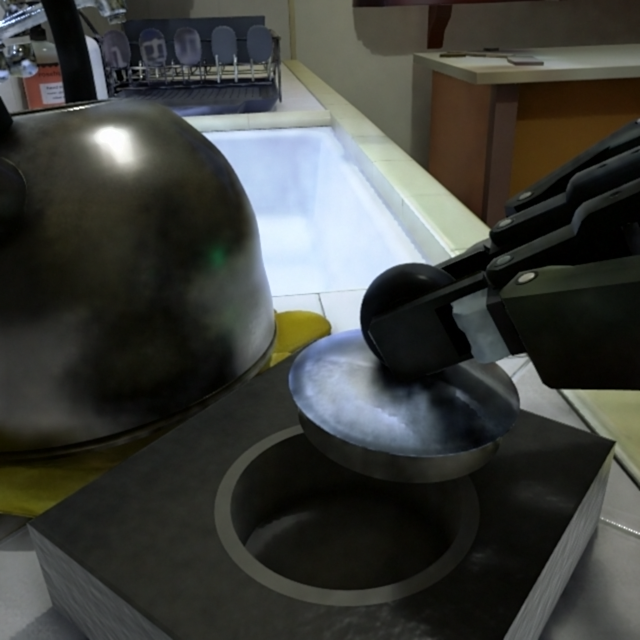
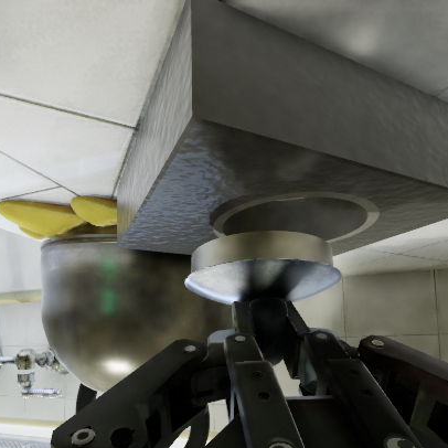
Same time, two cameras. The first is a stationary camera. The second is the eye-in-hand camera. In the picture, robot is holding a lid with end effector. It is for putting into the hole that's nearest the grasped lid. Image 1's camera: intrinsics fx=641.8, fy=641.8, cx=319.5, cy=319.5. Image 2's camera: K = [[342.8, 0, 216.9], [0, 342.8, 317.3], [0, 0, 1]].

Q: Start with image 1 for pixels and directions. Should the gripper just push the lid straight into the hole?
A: Not yet. Tilt the lid's rear end 5° to the left, pivoting on its leading end. Shift the lid 17 mm to the left and 17 mm nearer to the camera. Then guide it straight in.
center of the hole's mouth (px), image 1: [345, 495]
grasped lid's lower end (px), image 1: [398, 413]
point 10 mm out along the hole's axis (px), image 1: [345, 471]
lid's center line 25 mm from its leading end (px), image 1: [407, 349]
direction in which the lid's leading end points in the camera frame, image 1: [-0.05, 0.89, 0.46]
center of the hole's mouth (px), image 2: [291, 226]
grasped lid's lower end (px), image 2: [260, 258]
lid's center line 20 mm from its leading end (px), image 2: [261, 298]
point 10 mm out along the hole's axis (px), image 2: [292, 244]
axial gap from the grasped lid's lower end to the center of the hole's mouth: 21 mm
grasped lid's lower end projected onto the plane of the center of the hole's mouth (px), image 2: [258, 217]
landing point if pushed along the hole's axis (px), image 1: [397, 462]
